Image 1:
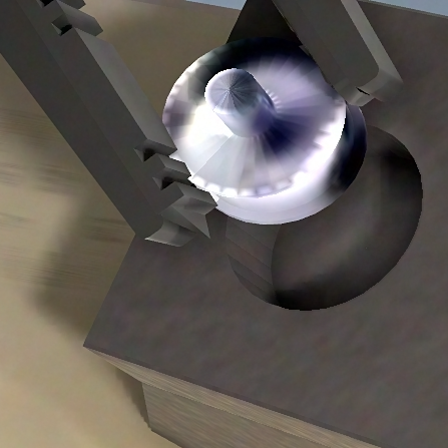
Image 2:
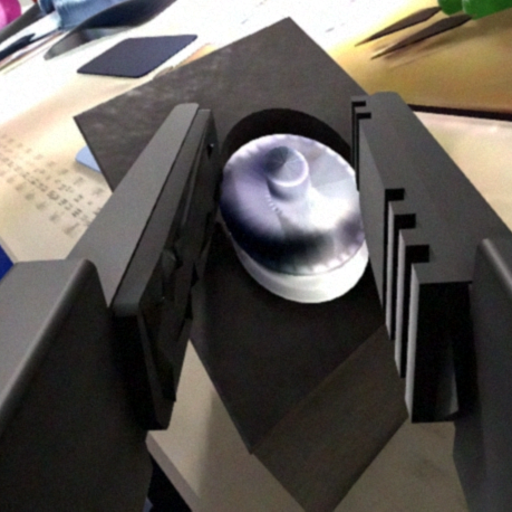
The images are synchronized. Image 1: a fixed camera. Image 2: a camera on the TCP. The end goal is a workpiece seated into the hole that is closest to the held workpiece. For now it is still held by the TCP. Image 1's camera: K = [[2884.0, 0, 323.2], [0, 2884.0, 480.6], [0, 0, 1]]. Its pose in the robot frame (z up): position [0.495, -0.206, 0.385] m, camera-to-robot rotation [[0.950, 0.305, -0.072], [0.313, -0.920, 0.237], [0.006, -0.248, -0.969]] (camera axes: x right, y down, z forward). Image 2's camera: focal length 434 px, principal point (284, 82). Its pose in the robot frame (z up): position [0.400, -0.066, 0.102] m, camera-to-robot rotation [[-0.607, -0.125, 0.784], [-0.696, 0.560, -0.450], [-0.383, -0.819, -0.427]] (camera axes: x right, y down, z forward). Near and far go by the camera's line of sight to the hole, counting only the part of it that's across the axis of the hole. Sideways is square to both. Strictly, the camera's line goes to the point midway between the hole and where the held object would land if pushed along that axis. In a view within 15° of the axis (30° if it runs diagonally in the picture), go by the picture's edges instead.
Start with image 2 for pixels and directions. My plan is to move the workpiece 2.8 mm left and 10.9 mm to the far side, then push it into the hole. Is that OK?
Not yet. Swing the workpiece's back end 9.2 deg right and 5.3 deg to the near side, pivoting on its leading end. Then make that move, and guide it straight in.
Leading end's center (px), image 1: (277, 145)
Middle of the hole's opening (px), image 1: (321, 215)
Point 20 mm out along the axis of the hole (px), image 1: (225, 143)
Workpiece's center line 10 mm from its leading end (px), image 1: (242, 110)
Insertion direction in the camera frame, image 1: [0.56, 0.35, 0.75]
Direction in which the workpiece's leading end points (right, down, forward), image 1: [0.40, 0.33, 0.85]
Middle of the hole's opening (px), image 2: (292, 171)
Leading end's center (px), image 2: (297, 227)
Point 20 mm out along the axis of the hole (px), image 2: (303, 109)
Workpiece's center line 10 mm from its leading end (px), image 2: (294, 195)
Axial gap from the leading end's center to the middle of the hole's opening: 2.5 mm
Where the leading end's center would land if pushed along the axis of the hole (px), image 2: (296, 232)
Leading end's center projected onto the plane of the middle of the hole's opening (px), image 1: (288, 154)
